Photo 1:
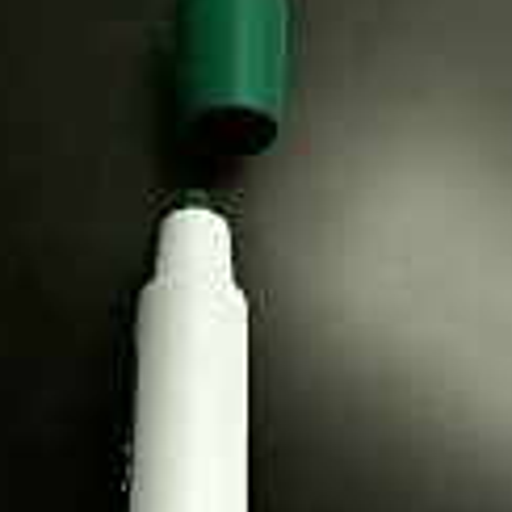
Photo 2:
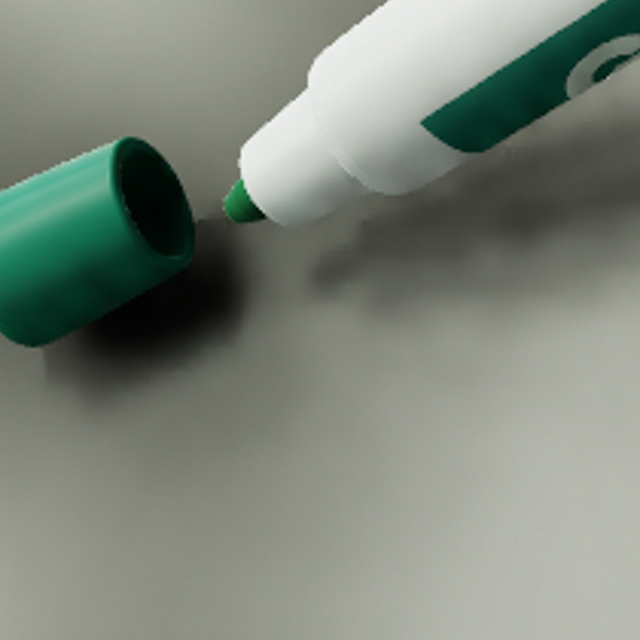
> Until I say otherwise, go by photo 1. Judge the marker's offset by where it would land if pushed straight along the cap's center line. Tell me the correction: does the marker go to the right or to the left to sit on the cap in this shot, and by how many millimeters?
To the right, 5 millimeters
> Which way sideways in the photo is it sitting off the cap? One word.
left
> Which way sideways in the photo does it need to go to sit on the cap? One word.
right
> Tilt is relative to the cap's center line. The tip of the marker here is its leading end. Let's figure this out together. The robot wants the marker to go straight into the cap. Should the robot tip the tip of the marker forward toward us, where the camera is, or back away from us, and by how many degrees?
Forward toward us, 14 degrees.
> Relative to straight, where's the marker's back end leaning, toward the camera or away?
It's leaning toward the camera.
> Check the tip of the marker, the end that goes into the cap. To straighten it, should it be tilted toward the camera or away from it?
Toward the camera
